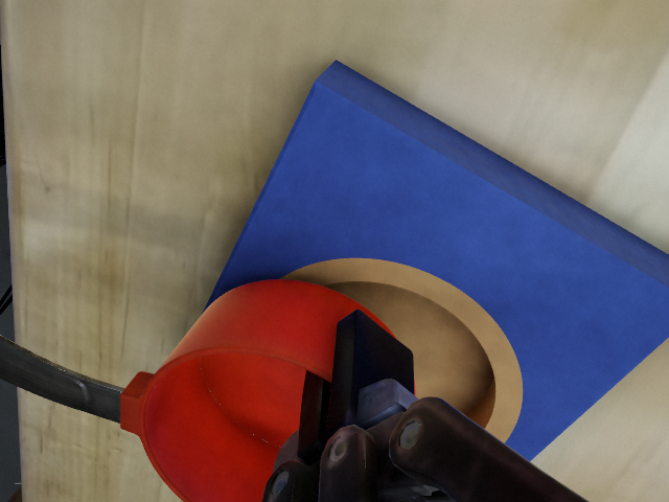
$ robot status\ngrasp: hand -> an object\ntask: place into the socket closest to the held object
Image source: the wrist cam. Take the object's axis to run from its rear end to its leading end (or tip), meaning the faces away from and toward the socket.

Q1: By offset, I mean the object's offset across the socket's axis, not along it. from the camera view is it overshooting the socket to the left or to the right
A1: to the left
